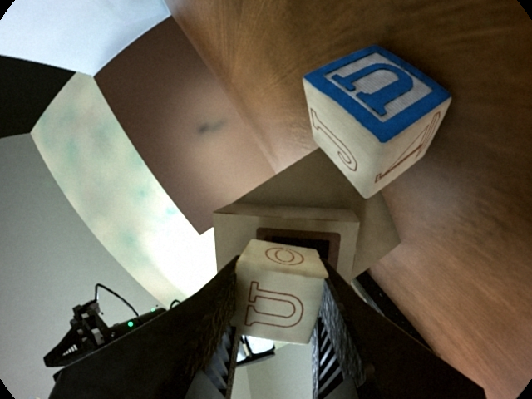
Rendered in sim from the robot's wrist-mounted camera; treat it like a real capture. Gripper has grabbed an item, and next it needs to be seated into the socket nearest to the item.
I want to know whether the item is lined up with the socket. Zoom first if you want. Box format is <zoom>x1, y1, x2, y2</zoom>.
<zoom>170, 180, 360, 370</zoom>
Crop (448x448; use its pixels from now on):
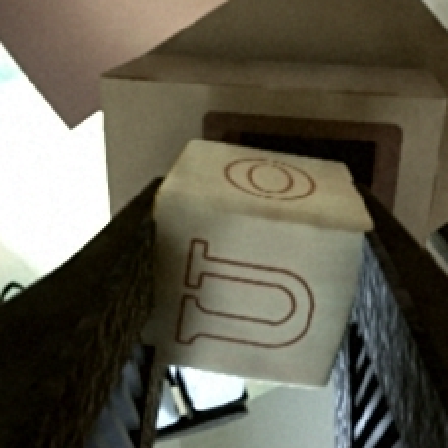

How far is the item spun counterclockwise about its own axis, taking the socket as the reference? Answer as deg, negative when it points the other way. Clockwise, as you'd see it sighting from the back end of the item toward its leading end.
-8

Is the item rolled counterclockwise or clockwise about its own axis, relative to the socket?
clockwise

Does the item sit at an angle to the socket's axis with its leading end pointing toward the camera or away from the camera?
away

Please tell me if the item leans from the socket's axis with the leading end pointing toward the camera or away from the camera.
away

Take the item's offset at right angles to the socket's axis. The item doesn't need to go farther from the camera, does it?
No, it doesn't.

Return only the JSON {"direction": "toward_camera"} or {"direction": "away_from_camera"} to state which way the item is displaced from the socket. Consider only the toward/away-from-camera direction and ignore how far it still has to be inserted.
{"direction": "away_from_camera"}

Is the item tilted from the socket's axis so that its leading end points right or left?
left

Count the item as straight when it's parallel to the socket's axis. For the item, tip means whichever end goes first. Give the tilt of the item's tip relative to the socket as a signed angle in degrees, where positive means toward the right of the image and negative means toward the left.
-7°

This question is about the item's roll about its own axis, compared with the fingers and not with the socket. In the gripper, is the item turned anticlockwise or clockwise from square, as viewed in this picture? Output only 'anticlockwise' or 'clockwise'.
clockwise

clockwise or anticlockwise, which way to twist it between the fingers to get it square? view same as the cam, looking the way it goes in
anticlockwise

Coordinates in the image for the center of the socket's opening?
(296, 209)

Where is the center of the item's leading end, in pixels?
(255, 223)

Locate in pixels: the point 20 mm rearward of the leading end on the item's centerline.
(251, 271)

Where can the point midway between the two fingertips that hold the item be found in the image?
(259, 207)

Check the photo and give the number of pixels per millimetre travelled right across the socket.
4.9

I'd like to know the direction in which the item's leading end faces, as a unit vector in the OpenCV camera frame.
[0.09, -0.06, 0.99]

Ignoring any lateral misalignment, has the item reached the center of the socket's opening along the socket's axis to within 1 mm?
no

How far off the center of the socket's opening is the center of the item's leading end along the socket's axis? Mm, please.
7.2 mm

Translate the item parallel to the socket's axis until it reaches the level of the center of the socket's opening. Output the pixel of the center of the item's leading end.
(262, 206)

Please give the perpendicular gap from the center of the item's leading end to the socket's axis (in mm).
7.1
